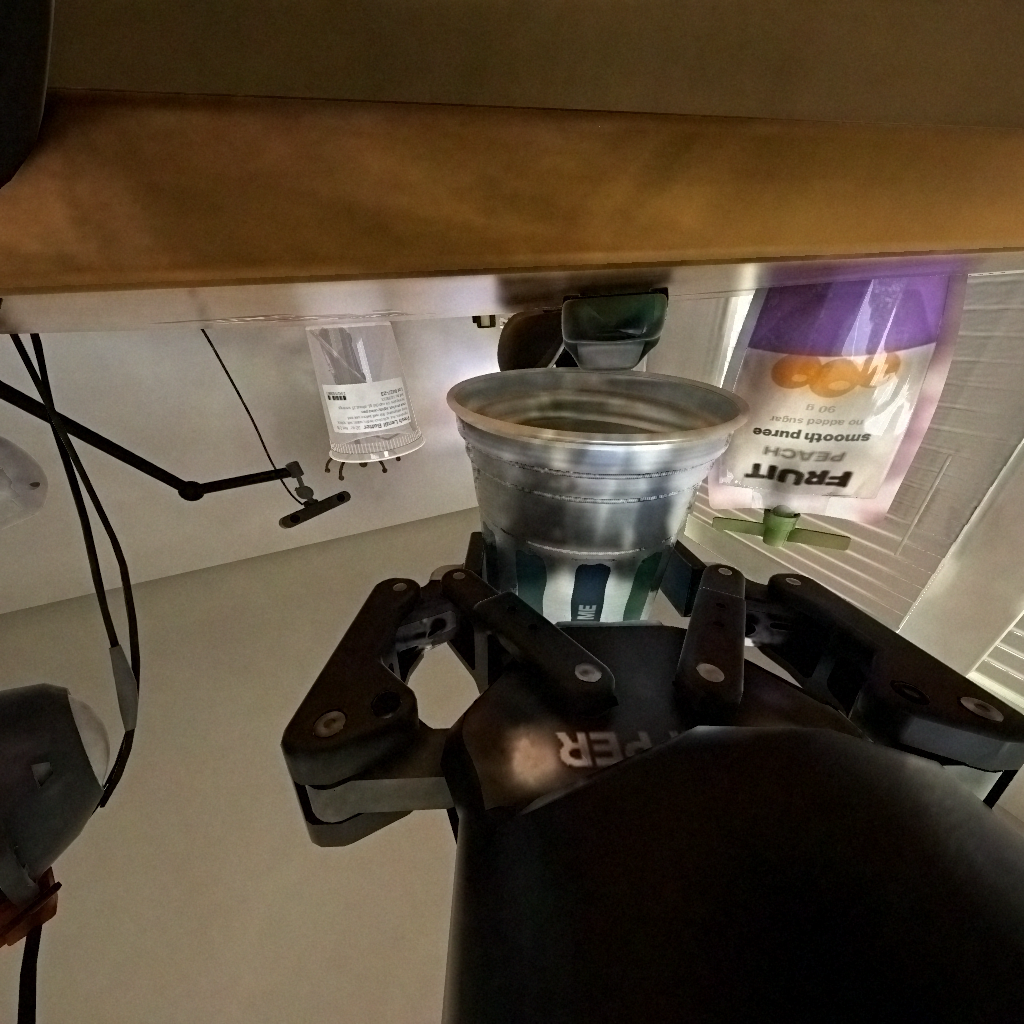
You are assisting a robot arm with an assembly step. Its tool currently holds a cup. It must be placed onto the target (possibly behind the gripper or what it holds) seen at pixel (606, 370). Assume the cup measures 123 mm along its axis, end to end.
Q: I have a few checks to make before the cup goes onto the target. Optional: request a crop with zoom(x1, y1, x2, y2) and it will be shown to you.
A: zoom(340, 130, 890, 680)
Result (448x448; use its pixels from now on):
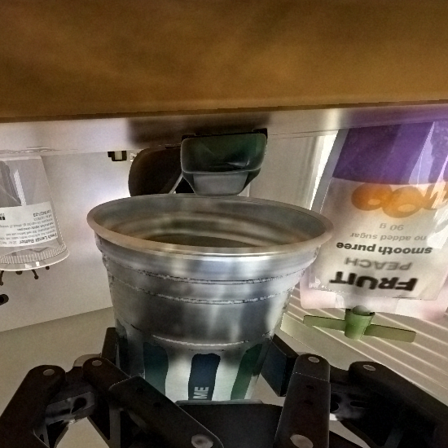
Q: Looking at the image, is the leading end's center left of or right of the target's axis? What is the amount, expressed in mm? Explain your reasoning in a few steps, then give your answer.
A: Leading end at (202, 211), target at (217, 195)
Gap along the axis ≈ 5.9 mm
Pushed straight on, it lands at (203, 196)
Its miss has a component of 13.9 px left
Scale that way ≈ 2.53 px/mm
Offset = 13.9 / 2.53 = 5.5 mm
Answer: Left, 5.5 mm
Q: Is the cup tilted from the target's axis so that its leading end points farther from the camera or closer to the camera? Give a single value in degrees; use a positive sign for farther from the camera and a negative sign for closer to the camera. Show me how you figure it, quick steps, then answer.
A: Leading end at (202, 211)
50 mm back along its center line: (191, 313)
If it were straight, that would be at (198, 314)
The difference has a component of 1.1 px farther from the camera
At about 0.98 px/mm, that's 1.1 / 0.98 = 1.1 mm
Its tail end leans asin(1.1 / 50) = 1° that way, so its leading end points closer to the camera
Answer: -1
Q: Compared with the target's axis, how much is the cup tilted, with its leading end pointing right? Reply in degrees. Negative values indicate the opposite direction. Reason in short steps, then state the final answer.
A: Leading end at (202, 211)
50 mm back along its center line: (191, 313)
If it were straight, that would be at (198, 314)
The difference has a component of 7.0 px left
At about 2.02 px/mm, that's 7.0 / 2.02 = 3.5 mm
Its tail end leans asin(3.5 / 50) = 4° that way, so its leading end points right
Answer: +4
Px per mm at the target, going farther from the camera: 0.4
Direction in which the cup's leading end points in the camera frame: [0.00, -0.86, -0.51]
